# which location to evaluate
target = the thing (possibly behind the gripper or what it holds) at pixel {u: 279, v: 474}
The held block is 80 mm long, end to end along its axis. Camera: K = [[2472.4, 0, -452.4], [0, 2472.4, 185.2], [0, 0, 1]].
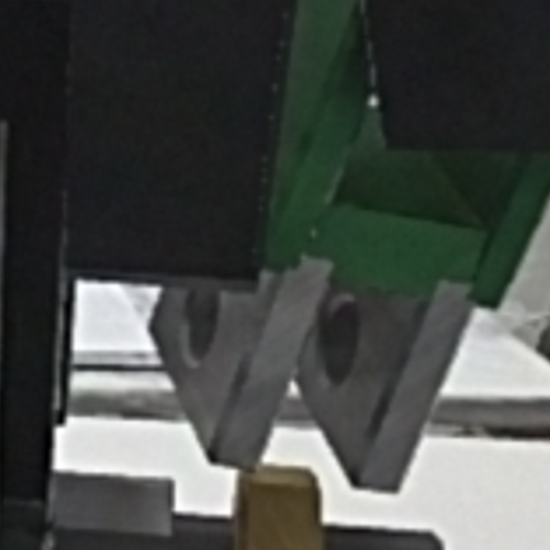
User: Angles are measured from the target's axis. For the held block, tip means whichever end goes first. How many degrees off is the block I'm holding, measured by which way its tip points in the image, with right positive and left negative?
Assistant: -15°
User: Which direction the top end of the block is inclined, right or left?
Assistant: It is inclined to the right.
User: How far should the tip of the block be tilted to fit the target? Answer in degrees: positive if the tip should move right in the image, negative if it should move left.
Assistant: +15°
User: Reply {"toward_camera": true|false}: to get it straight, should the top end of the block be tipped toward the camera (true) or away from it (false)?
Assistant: {"toward_camera": false}
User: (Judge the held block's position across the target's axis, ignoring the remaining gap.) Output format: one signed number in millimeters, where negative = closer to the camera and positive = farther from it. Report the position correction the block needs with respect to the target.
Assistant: 3.5
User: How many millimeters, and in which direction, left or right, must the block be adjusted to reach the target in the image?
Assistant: 1.6 mm, right
